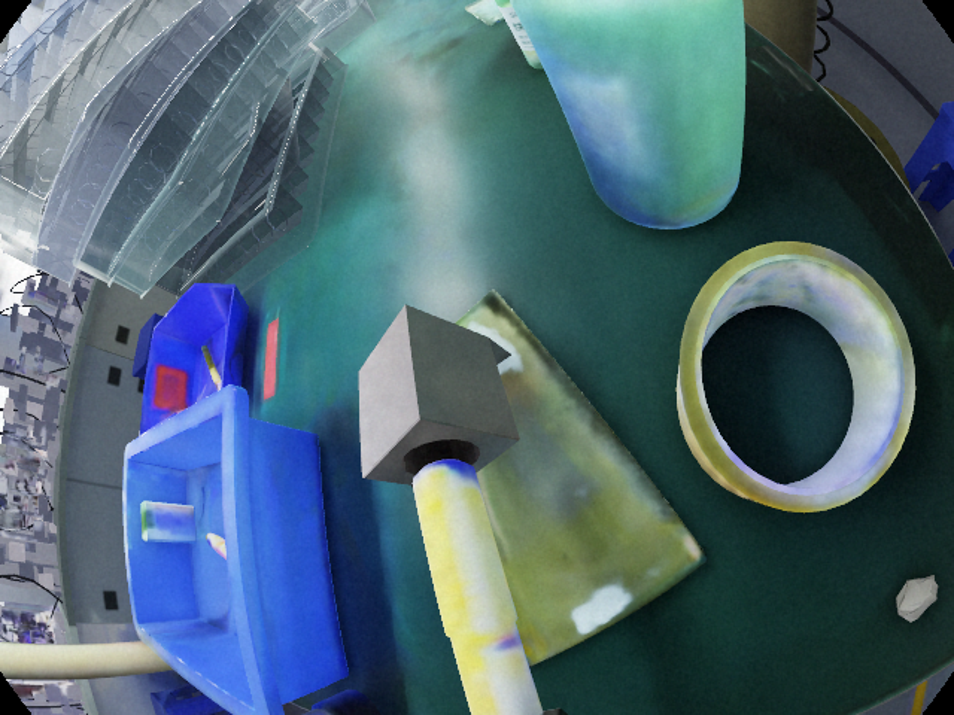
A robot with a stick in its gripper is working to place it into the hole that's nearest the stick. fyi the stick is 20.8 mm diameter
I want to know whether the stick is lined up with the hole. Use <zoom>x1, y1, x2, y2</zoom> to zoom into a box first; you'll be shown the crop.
<zoom>190, 350, 540, 700</zoom>
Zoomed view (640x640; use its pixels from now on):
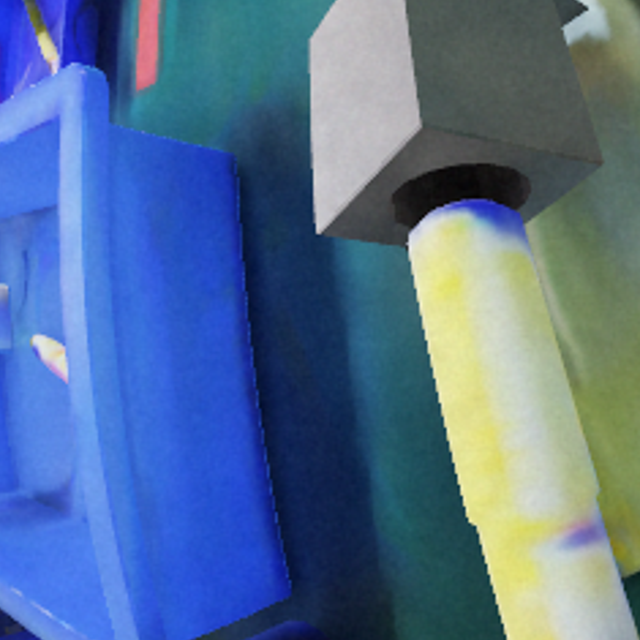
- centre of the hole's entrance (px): (460, 200)
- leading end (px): (462, 218)
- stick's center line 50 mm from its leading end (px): (530, 488)
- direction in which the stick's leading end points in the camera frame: [-0.25, -0.74, 0.63]
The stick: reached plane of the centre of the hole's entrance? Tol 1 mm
no
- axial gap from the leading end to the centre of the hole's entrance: 3.4 mm
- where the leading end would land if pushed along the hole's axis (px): (459, 202)
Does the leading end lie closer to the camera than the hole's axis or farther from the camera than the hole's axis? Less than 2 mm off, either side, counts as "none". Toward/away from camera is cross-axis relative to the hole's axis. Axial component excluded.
none
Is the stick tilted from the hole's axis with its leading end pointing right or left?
left
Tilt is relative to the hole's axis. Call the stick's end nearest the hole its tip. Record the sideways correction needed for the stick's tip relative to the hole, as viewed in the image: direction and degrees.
Right, 3°
